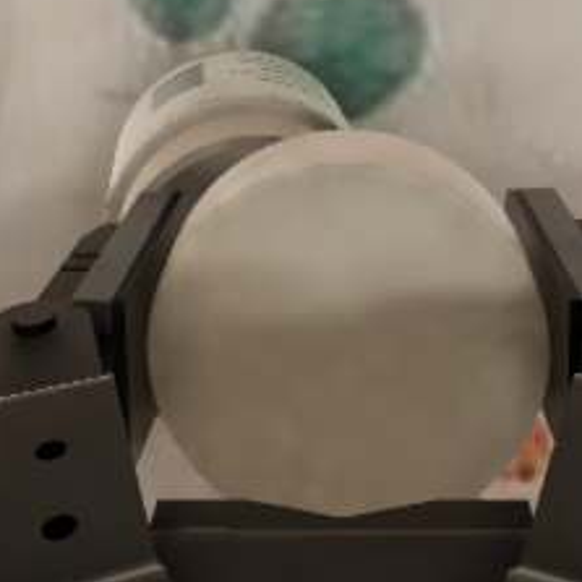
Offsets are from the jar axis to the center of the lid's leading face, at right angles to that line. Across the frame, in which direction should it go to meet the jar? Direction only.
left

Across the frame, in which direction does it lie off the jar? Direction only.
right

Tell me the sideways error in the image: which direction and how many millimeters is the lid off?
Right, 12.3 mm

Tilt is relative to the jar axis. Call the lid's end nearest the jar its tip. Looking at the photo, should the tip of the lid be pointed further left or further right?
It should be pointed further left.

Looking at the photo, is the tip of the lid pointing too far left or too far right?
It's pointing too far right.
